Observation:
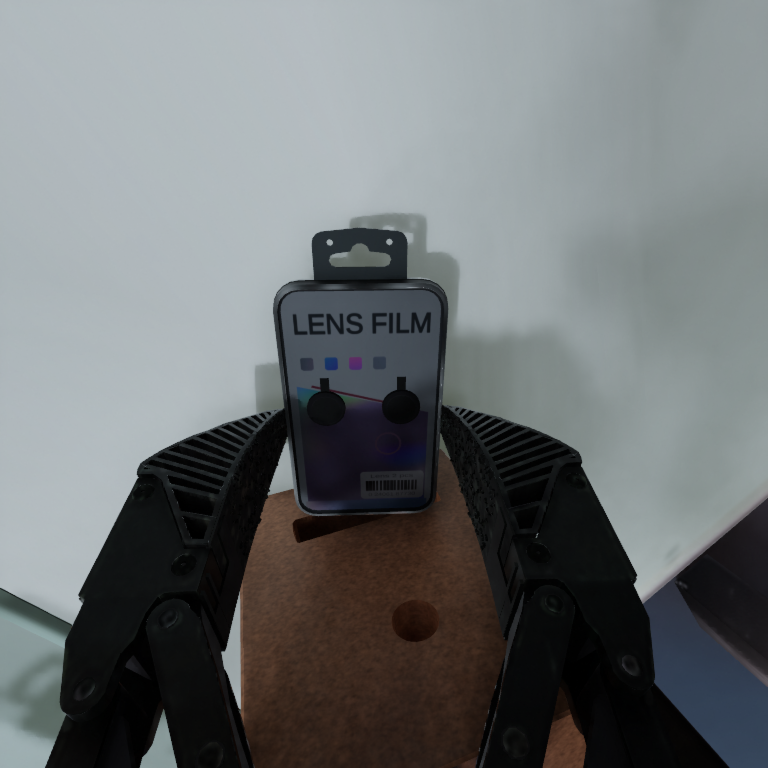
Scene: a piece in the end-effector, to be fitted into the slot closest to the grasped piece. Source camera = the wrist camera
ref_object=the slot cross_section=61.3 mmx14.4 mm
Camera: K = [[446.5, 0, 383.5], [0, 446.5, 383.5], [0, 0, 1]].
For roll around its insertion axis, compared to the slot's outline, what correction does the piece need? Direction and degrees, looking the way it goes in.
Counterclockwise 15°
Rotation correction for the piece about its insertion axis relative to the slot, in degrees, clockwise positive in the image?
-15
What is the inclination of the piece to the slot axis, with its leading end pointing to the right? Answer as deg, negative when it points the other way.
-6
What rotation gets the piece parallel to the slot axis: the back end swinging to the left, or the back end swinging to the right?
left
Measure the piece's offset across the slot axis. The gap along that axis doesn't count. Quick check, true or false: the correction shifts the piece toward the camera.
False
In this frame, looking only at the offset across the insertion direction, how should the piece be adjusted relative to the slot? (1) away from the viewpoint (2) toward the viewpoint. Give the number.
1
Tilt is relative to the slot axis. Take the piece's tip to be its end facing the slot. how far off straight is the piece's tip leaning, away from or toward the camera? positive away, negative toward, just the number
+5°
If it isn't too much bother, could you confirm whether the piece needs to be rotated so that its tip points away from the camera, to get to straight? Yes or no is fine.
No
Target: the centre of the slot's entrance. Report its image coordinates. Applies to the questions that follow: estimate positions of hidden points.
[367, 510]
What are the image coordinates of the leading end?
[366, 509]
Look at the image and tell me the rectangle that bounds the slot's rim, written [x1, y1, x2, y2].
[292, 483, 440, 541]
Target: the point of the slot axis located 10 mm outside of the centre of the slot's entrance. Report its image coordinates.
[364, 490]
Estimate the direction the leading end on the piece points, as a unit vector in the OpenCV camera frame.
[0.00, 0.89, 0.45]
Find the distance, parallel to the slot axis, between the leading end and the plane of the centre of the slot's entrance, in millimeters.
3 mm
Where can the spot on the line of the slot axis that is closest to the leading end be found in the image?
[366, 505]
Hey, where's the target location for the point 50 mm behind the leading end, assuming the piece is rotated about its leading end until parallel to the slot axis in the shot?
[348, 396]
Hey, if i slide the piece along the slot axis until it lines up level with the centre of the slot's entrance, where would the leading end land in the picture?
[367, 514]
